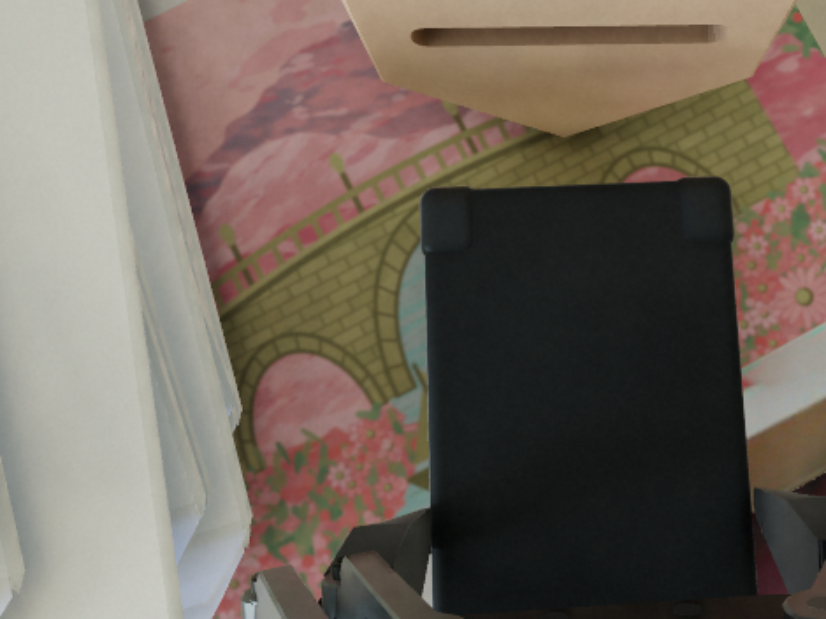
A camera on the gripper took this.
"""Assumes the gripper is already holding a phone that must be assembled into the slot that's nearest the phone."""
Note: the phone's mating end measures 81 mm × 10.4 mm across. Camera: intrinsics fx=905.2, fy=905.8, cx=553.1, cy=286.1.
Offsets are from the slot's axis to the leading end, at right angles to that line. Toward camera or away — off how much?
8.3 mm away from the camera.
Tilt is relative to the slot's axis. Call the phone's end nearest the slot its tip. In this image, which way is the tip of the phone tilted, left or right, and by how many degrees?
Left, 2 degrees
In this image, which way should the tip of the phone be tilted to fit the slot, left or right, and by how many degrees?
Right, 2 degrees
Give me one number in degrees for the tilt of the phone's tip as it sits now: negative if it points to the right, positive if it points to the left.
+2°
